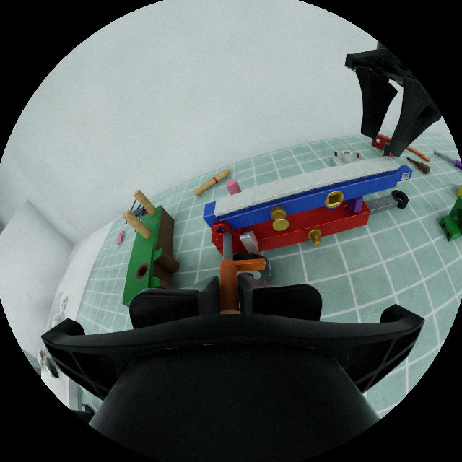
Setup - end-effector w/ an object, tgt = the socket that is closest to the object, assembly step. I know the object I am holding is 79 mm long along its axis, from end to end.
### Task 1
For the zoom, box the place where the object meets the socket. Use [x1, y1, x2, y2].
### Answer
[160, 180, 260, 280]
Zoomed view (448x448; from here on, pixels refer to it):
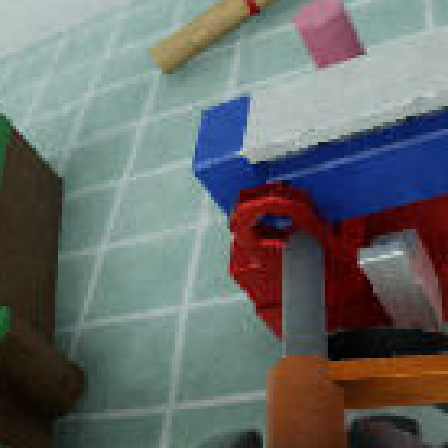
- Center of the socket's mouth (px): (275, 230)
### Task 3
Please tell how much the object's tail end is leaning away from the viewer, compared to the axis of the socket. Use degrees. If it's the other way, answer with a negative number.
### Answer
-8.1
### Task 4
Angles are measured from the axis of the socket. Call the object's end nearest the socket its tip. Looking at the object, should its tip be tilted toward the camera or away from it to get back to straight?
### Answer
toward
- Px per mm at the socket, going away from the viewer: 3.0
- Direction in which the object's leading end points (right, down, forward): [-0.03, -0.66, 0.75]
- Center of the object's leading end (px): (302, 237)
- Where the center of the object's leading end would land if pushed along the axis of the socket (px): (302, 231)
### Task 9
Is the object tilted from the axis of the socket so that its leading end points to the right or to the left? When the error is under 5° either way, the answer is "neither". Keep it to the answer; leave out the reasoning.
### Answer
neither
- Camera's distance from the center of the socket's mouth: 16.0 cm
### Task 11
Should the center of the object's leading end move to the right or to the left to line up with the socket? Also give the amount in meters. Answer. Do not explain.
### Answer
Left, 0.0059 m
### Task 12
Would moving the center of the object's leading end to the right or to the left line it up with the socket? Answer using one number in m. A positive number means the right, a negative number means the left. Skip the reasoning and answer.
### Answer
-0.0059
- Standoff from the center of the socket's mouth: 0.0015 m
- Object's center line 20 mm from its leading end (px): (303, 305)
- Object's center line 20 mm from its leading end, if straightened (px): (297, 314)
